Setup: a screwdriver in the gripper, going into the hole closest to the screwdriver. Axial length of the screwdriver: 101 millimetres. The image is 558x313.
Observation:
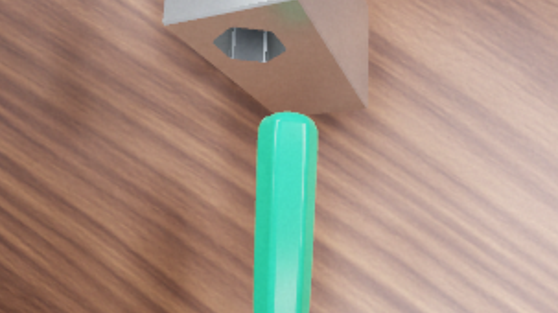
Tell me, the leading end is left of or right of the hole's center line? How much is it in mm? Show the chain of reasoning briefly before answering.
Leading end at (288, 115), hole at (249, 46)
Gap along the axis ≈ 13.0 mm
Pushed straight in, it lands at (291, 53)
Its miss has a component of 42.0 px right
Scale that way ≈ 5.06 px/mm
Offset = 42.0 / 5.06 = 8.3 mm
So: right, 8.3 mm
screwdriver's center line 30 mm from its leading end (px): (282, 270)
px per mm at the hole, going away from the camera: 2.5
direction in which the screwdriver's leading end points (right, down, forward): [0.03, -0.99, 0.13]
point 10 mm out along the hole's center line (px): (246, 94)
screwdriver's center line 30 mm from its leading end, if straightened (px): (282, 270)
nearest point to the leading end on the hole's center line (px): (246, 109)
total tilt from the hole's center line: 3°
